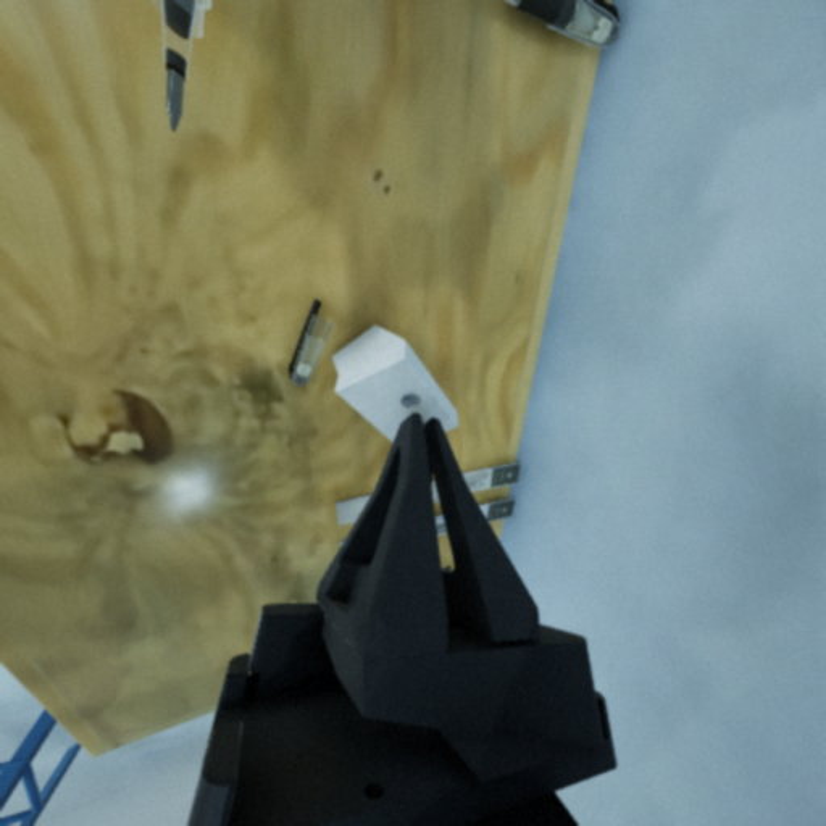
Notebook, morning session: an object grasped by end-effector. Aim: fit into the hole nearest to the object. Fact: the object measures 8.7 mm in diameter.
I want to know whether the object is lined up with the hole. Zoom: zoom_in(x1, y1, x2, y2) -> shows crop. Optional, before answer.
zoom_in(310, 350, 480, 520)
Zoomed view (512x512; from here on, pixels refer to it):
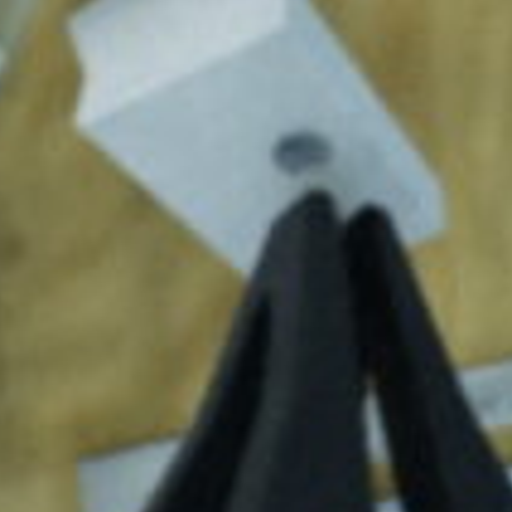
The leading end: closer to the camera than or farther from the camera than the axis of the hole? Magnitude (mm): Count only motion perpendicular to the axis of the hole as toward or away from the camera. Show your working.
Leading end at [316, 187], hole at [303, 155]
Gap along the axis ≈ 7.3 mm
Pushed straight in, it lands at [316, 154]
Its miss has a component of 0.6 px closer to the camera
Scale that way ≈ 4.18 px/mm
Offset = 0.6 / 4.18 = 0.1 mm
=> closer, 0.1 mm
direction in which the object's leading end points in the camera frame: [-0.13, -0.57, 0.81]
